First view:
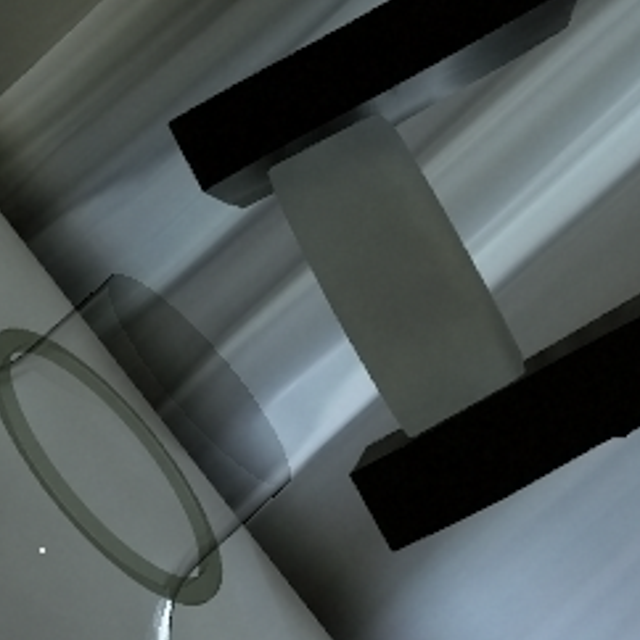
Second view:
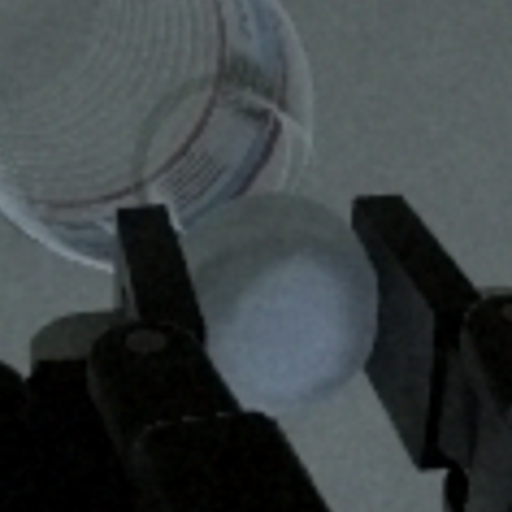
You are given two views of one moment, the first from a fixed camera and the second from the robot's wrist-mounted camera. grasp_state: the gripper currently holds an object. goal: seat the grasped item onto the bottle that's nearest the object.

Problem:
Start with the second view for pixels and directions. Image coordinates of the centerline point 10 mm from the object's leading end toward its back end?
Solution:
(278, 322)

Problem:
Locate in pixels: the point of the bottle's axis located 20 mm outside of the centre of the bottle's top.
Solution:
(308, 230)

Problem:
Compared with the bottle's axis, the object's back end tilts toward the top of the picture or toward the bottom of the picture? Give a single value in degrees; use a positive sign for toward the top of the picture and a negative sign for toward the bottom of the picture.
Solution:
-4

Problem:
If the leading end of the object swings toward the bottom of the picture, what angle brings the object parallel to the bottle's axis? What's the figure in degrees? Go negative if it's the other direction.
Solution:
4

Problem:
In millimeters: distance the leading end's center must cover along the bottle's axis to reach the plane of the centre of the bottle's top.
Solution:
11.7 mm

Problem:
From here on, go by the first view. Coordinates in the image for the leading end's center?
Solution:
(341, 301)

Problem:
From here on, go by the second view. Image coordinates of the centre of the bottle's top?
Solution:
(247, 184)

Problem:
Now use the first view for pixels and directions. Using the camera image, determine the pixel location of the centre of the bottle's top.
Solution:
(200, 376)

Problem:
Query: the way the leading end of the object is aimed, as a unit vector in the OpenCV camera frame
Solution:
[-0.88, 0.48, 0.02]

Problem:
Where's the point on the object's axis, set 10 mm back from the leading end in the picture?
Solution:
(438, 248)

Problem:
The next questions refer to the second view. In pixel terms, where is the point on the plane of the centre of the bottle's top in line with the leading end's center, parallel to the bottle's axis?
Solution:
(231, 258)

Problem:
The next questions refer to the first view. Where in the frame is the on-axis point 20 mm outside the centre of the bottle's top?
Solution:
(379, 216)

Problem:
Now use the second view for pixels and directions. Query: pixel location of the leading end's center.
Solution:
(264, 287)

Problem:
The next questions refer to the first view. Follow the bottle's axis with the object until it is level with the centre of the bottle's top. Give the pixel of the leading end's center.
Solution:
(245, 386)

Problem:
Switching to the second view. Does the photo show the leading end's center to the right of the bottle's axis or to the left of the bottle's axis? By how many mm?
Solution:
1.9 mm left

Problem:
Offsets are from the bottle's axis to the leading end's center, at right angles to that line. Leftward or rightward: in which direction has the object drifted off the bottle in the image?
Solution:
Leftward

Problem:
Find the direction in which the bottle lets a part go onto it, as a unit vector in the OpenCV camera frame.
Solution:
[-0.25, -0.27, 0.93]

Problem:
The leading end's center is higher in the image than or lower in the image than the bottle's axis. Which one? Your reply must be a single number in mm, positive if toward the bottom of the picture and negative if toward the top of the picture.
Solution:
10.8

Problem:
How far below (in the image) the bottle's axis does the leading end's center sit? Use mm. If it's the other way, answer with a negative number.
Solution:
10.8

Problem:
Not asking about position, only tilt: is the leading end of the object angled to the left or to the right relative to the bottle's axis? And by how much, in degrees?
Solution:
13° right

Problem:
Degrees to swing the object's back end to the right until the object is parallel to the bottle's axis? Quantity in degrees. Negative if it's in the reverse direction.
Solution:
13

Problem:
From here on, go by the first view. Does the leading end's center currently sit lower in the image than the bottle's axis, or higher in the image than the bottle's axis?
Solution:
Lower

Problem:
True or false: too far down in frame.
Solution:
True

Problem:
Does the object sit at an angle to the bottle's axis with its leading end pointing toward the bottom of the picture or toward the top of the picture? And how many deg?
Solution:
13° up
